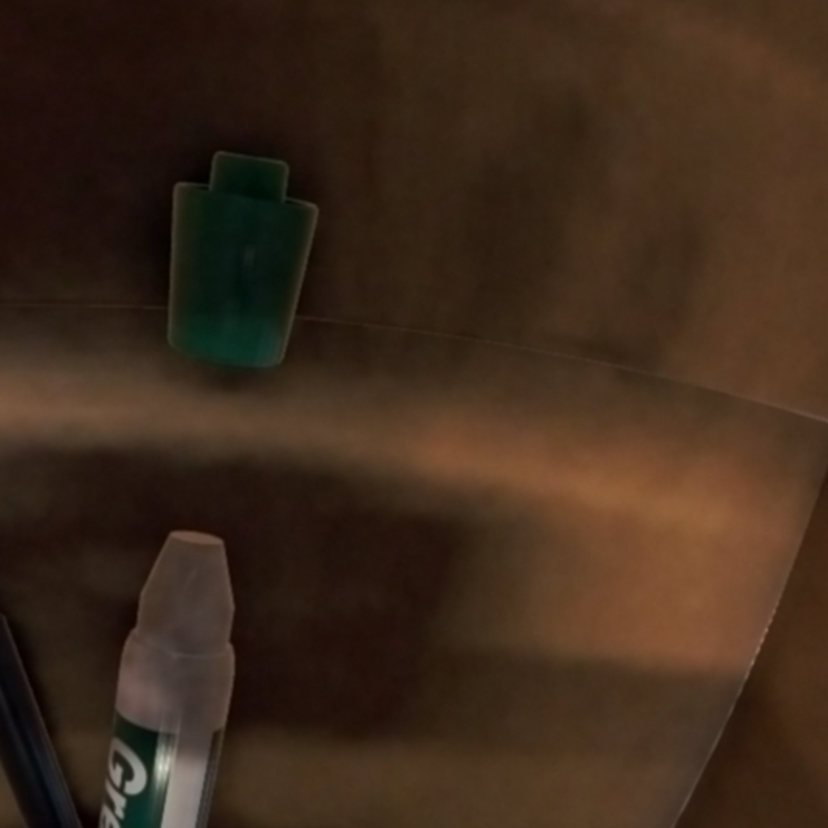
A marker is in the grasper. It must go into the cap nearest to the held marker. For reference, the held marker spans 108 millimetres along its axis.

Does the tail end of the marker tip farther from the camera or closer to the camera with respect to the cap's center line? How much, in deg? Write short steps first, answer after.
Leading end at [196, 537]
30 mm back along its center line: [169, 719]
If it were straight, that would be at [168, 700]
The difference has a component of 22.2 px closer to the camera
At about 3.42 px/mm, that's 22.2 / 3.42 = 6.5 mm
Its tail end leans asin(6.5 / 30) = 13° that way, so its leading end points farther from the camera
Answer: Closer, 13 degrees

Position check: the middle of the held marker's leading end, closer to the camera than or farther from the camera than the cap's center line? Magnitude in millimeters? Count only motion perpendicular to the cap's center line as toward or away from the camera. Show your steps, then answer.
Leading end at [196, 537], cap at [225, 350]
Gap along the axis ≈ 28.7 mm
Pushed straight in, it lands at [225, 354]
Its miss has a component of 4.0 px closer to the camera
Scale that way ≈ 1.5 px/mm
Offset = 4.0 / 1.5 = 2.7 mm
Answer: Closer, 2.7 mm

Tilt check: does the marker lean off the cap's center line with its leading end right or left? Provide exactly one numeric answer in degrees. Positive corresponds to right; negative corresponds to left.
-1

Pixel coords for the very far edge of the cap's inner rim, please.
[226, 340]

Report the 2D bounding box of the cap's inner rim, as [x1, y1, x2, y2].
[173, 337, 276, 365]

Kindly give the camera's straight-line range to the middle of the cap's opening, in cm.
13.9 cm

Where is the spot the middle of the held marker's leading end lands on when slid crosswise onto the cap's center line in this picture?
[197, 530]
